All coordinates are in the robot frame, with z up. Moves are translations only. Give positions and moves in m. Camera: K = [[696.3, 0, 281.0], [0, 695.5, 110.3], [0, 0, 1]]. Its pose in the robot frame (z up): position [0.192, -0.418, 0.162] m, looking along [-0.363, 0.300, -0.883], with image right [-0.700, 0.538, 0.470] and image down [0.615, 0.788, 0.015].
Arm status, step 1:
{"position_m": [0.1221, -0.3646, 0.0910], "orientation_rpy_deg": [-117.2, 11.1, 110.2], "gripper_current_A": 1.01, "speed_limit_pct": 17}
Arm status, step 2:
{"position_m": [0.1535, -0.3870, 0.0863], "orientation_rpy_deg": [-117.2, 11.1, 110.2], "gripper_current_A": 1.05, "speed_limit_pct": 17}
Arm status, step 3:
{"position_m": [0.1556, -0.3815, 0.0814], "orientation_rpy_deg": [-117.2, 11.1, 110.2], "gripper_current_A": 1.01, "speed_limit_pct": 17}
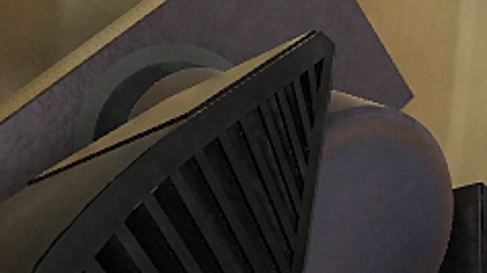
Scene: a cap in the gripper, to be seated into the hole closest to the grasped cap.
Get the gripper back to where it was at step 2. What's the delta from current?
[-0.0021, -0.0055, 0.0049]
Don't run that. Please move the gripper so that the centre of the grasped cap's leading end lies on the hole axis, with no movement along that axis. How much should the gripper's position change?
[-0.0009, 0.0025, 0.0000]
